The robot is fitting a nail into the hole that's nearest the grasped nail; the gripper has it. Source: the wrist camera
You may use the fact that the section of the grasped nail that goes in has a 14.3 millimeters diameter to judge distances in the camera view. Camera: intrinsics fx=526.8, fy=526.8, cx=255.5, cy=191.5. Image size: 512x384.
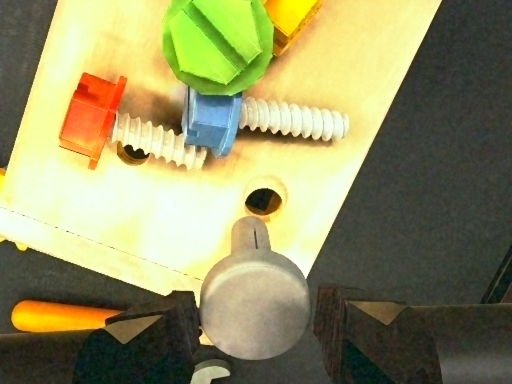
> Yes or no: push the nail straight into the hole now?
No. Tilt the nail's back end 5° nearer to the camera, pivoting on its leading end. Move the nail 6.6 mm to the right and 6.3 mm nearer to the camera. Then slide it straight in.
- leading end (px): [249, 232]
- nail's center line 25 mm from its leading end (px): [252, 264]
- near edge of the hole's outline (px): [261, 188]
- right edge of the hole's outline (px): [283, 204]
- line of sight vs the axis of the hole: 18°
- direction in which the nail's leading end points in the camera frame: [-0.05, -0.36, 0.93]
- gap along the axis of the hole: 9.9 mm
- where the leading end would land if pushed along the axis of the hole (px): [248, 223]
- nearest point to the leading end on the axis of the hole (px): [265, 214]
